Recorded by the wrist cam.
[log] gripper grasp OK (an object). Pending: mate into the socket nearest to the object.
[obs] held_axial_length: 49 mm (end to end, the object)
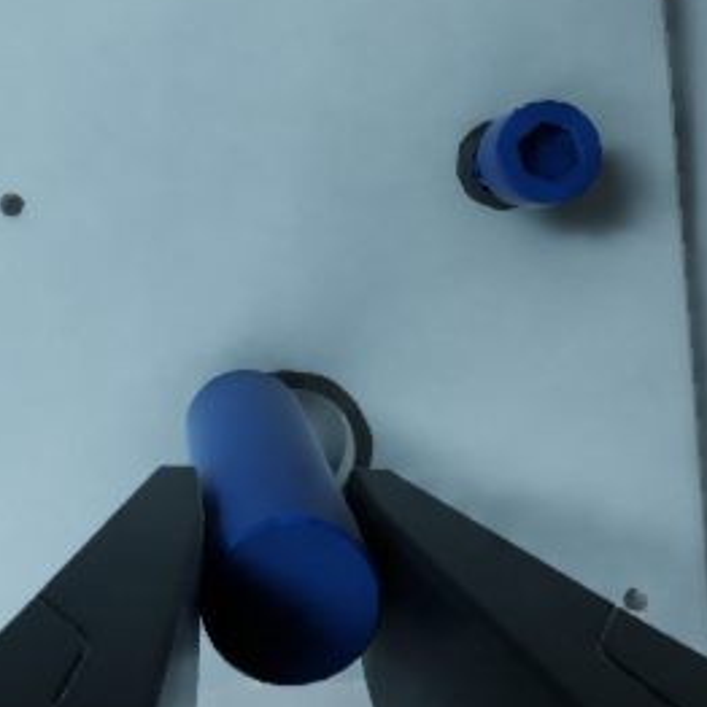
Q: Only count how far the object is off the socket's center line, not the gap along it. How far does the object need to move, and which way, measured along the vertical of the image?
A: 4.0 mm toward the bottom
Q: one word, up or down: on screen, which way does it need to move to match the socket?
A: down
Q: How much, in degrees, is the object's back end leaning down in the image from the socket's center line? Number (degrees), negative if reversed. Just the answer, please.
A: 9
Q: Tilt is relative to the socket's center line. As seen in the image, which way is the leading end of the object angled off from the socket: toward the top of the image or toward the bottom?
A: top
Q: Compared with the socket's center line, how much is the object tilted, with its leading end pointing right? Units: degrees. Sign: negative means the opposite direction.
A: -2
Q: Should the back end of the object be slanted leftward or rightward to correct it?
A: It should be slanted leftward.
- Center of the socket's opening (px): (294, 449)
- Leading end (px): (244, 425)
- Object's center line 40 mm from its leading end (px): (280, 556)
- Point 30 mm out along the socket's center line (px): (324, 500)
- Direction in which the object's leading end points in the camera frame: [0.01, -0.15, 0.99]
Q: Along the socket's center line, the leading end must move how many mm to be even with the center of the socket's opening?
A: Unclear when looking along the axis: probably 0 to 9 mm. A look from the side would settle it.
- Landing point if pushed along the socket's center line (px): (242, 420)
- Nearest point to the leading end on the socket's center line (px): (297, 455)
